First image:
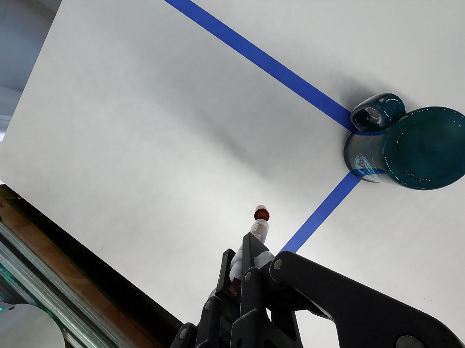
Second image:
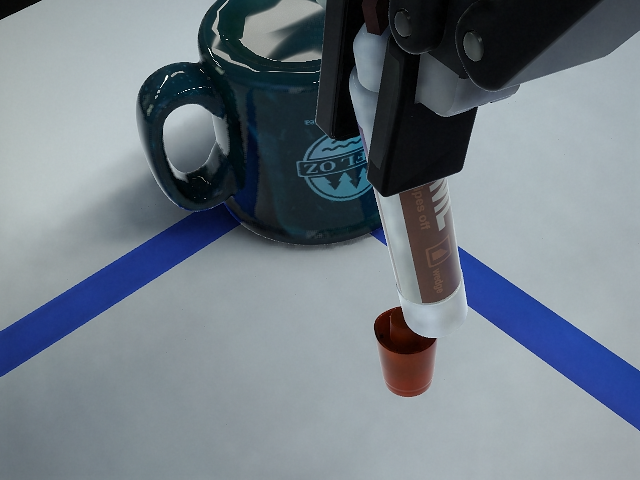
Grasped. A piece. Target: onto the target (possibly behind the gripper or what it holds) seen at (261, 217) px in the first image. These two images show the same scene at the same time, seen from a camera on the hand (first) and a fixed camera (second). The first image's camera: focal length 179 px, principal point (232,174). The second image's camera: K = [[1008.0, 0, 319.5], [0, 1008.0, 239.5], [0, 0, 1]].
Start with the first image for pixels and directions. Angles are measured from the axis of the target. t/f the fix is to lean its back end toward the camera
false

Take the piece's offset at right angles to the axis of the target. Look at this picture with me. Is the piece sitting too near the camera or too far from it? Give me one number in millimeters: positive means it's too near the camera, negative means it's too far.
-8.4 mm

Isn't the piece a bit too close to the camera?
No

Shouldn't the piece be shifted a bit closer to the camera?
Yes

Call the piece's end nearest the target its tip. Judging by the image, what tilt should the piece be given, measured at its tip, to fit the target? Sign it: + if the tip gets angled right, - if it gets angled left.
-9°

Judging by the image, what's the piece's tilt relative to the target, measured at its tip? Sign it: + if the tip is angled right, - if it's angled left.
9°

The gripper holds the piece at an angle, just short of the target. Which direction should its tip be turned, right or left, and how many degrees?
Left, 9 degrees

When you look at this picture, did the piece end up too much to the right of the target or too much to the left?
left

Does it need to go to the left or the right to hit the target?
right

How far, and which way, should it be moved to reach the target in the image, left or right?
1.6 mm right
